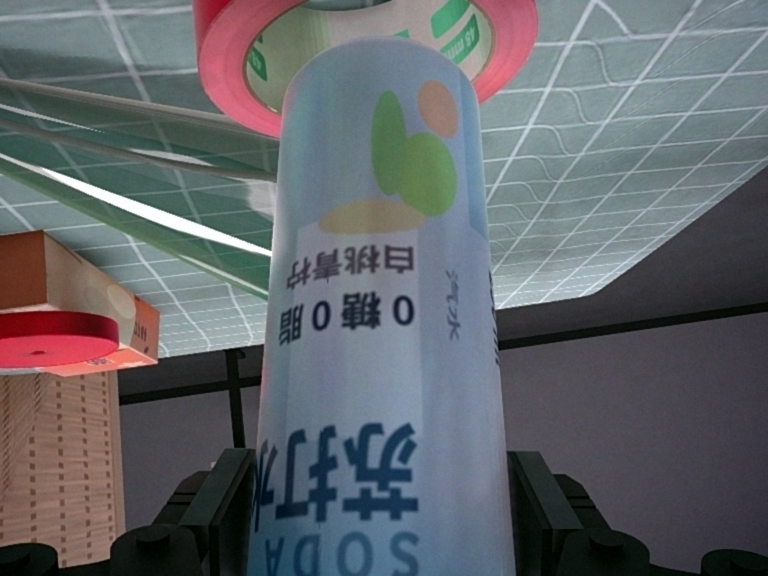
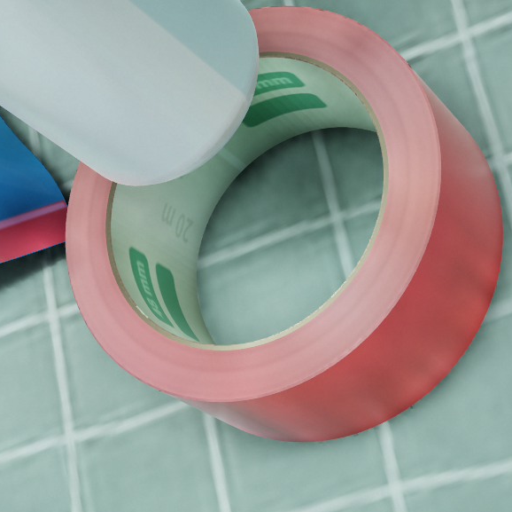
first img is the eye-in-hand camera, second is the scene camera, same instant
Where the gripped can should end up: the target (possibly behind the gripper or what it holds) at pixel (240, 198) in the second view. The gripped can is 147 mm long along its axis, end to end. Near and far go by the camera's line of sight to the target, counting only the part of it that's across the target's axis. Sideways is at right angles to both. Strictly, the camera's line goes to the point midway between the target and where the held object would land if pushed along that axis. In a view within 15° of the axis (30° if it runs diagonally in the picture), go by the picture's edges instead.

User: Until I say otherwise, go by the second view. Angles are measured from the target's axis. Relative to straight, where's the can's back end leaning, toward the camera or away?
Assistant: It's leaning away from the camera.

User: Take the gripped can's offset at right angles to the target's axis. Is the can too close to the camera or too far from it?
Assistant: Too far

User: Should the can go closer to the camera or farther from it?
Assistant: Closer

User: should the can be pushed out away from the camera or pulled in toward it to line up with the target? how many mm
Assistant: pulled in toward the camera, 15.6 mm

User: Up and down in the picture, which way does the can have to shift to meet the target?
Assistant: Down
